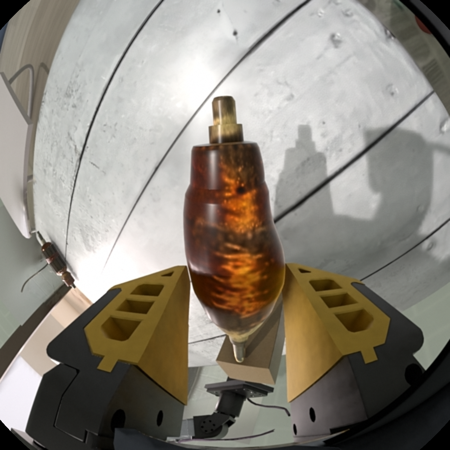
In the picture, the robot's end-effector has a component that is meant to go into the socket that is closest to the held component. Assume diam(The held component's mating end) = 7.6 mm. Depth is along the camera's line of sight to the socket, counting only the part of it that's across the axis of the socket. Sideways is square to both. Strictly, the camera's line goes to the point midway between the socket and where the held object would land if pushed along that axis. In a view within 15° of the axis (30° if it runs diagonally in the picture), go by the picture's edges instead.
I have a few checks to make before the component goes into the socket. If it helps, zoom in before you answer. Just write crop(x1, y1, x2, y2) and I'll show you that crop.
crop(200, 310, 300, 410)
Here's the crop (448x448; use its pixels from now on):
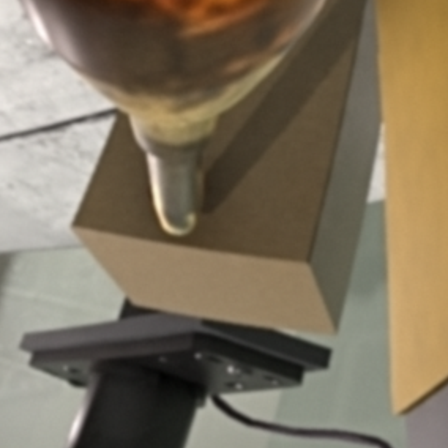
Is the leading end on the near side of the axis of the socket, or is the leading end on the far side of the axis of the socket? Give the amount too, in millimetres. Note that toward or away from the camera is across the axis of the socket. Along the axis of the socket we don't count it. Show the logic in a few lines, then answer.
Leading end at (180, 221), socket at (176, 187)
Gap along the axis ≈ 1.3 mm
Pushed straight in, it lands at (182, 224)
Its miss has a component of 35.3 px to the near side
Scale that way ≈ 5.07 px/mm
Offset = 35.3 / 5.07 = 7.0 mm
Answer: 7.0 mm to the near side
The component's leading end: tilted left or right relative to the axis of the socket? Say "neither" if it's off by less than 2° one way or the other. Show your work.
Leading end at (180, 221)
50 mm back along its center line: (165, 37)
If it were straight, that would be at (79, 49)
The difference has a component of 80.0 px right
At about 8.29 px/mm, that's 80.0 / 8.29 = 9.7 mm
Its rear end leans asin(9.7 / 50) = 11° that way, so its leading end points left
Answer: Left
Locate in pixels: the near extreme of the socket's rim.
(188, 207)
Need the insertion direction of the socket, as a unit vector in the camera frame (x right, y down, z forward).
[0.29, 0.86, 0.41]
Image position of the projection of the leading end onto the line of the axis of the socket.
(174, 184)
